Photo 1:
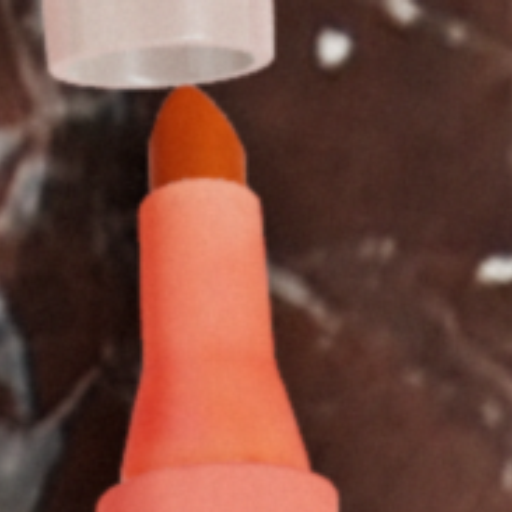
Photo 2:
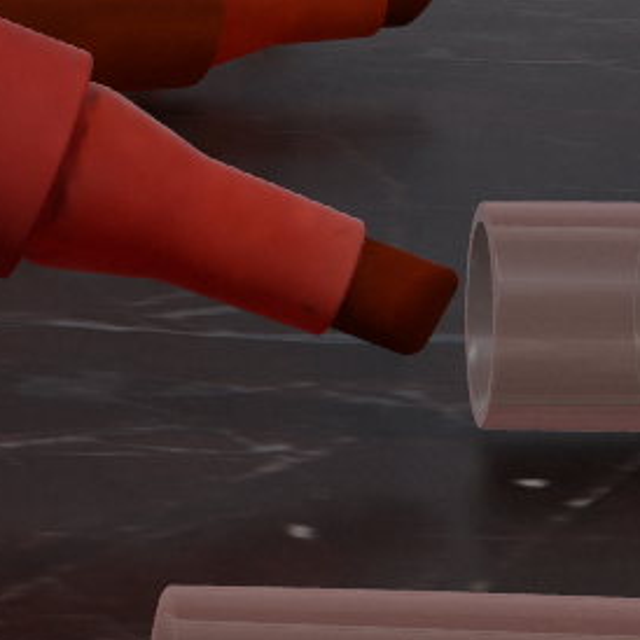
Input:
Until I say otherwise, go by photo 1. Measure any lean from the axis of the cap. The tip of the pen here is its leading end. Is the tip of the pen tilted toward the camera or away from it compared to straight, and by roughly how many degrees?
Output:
Away from the camera, 21°
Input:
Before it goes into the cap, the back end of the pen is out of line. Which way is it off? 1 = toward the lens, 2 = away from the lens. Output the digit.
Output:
1
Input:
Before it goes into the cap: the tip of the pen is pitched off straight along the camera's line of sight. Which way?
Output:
Away from the lens
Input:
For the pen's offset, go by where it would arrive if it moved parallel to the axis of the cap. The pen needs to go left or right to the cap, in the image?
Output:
Left
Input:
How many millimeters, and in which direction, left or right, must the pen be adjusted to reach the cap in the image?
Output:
1.9 mm, left
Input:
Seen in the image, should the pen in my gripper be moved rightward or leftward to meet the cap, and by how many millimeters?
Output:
Leftward, 1.9 mm
